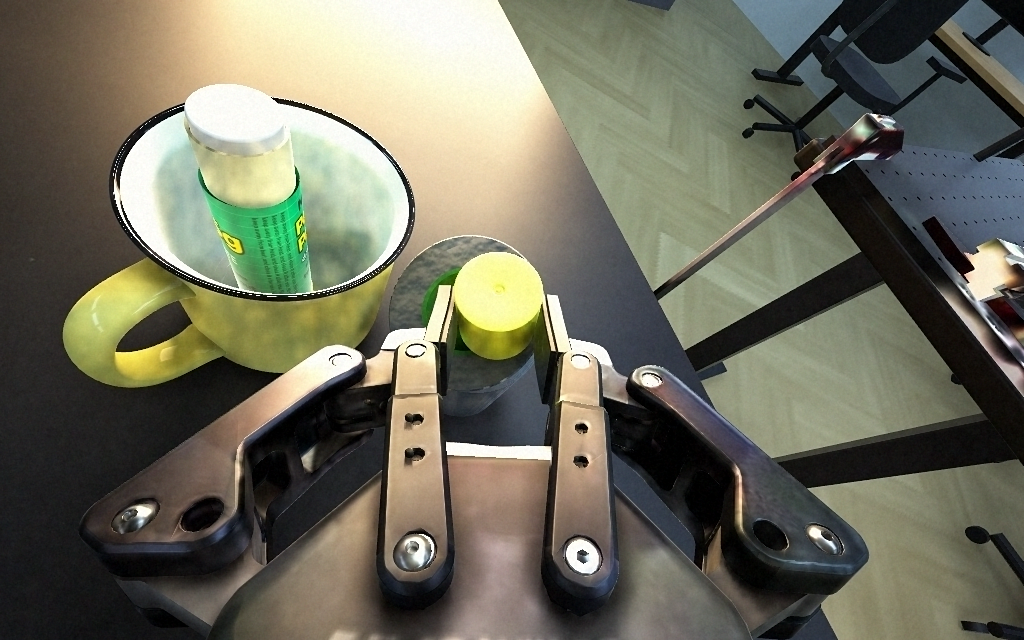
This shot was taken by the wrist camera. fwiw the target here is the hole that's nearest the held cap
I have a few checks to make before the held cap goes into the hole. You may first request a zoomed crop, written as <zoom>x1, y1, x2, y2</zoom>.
<zoom>400, 210, 670, 480</zoom>
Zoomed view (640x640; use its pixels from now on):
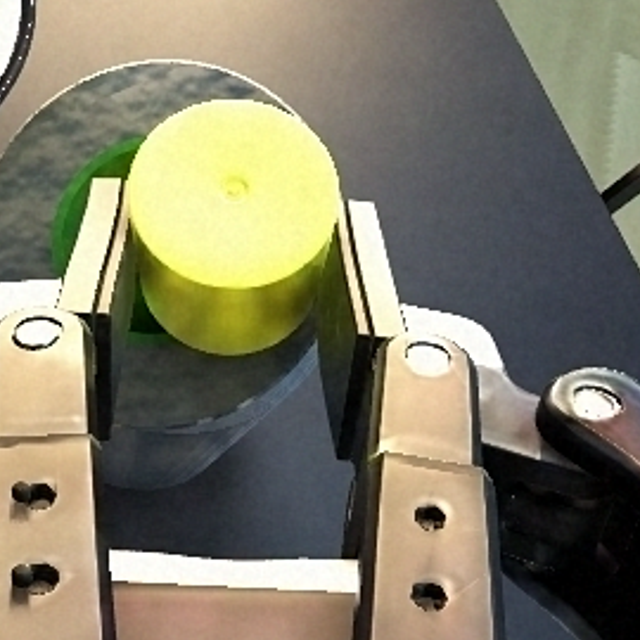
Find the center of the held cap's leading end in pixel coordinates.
(230, 268)
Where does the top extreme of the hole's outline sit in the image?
(157, 145)
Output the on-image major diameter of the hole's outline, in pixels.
193 px
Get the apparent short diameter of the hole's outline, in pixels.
184 px
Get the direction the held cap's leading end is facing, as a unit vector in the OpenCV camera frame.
[-0.05, 0.39, 0.92]
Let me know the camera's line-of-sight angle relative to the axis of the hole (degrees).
17°
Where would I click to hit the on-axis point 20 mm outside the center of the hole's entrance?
(128, 211)
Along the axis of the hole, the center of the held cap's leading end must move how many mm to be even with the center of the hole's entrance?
5.2 mm
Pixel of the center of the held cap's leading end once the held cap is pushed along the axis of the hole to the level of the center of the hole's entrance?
(234, 274)
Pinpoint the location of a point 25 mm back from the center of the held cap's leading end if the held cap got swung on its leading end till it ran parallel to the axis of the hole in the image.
(206, 237)
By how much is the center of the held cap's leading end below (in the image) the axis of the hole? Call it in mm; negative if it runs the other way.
+6.7
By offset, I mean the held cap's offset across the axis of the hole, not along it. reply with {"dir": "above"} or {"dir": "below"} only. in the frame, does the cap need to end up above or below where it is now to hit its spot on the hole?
{"dir": "above"}
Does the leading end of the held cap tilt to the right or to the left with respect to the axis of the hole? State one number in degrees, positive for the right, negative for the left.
-8
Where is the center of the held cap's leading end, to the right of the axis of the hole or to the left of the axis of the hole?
right
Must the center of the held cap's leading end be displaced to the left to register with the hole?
yes
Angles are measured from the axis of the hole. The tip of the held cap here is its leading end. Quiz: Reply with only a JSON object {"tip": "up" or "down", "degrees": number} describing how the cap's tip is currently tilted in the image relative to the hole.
{"tip": "down", "degrees": 12}
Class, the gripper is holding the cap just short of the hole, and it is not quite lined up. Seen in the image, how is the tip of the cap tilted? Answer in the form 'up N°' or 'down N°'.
down 12°
